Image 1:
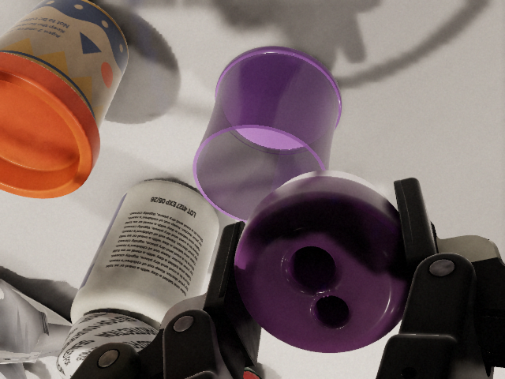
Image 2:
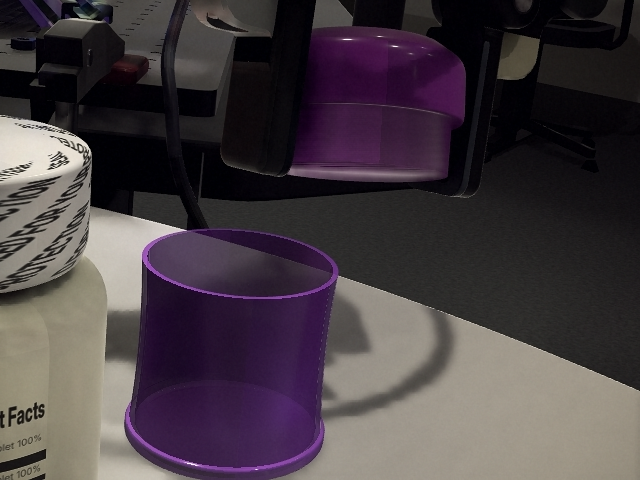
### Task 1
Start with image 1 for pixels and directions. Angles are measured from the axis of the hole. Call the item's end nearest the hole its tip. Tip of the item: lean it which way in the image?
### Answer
Left
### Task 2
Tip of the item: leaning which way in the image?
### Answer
Right
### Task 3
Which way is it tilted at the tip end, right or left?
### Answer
right
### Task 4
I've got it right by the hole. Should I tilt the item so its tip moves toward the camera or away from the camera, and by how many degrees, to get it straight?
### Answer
Tip toward the camera, 21°
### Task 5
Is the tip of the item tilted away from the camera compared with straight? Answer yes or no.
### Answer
yes
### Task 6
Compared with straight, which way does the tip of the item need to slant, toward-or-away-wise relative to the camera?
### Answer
Toward the camera
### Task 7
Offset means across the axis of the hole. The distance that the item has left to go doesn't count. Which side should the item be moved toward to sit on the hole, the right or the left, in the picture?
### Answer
left
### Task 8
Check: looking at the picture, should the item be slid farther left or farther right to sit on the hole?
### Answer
Farther left
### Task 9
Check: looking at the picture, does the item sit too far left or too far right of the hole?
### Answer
Too far right
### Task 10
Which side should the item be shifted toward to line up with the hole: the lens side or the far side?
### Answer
the far side
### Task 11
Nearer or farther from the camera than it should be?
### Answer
nearer
